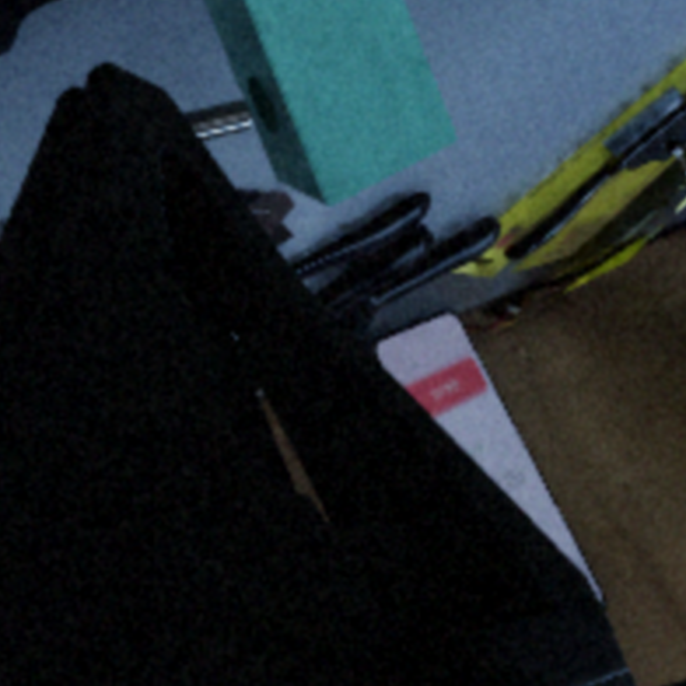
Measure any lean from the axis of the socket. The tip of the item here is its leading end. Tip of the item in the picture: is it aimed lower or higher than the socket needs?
lower
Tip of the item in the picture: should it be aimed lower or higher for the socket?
higher
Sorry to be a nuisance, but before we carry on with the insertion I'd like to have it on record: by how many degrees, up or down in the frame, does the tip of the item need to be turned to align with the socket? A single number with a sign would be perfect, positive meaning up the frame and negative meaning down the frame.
+12°
